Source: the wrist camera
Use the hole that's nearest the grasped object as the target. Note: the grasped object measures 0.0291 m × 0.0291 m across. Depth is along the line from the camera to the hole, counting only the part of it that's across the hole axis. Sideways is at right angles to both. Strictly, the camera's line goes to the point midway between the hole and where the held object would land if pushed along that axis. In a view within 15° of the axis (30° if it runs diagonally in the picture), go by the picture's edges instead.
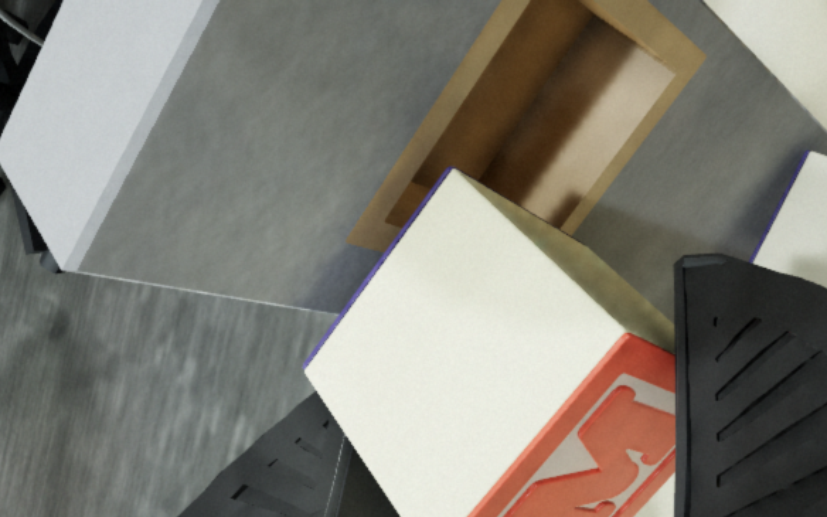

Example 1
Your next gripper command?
Tilt the grasped object's tail end 6 degrees away from the camera, pivoting on its leading end. Roll it 4 degrees counterclockwise, as seen from its tail end. Shift the grasped object 22 mm up in the image. Then push it straight in.
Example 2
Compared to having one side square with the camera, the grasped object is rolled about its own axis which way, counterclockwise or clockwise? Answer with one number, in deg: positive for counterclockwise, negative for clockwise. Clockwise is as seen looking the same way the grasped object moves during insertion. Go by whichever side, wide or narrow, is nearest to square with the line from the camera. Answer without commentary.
17
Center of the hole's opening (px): [540, 141]
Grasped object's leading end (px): [450, 301]
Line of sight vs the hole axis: 55 degrees
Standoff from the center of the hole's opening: 7 mm
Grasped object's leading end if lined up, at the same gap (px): [576, 171]
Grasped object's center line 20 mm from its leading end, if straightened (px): [553, 412]
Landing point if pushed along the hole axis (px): [420, 268]
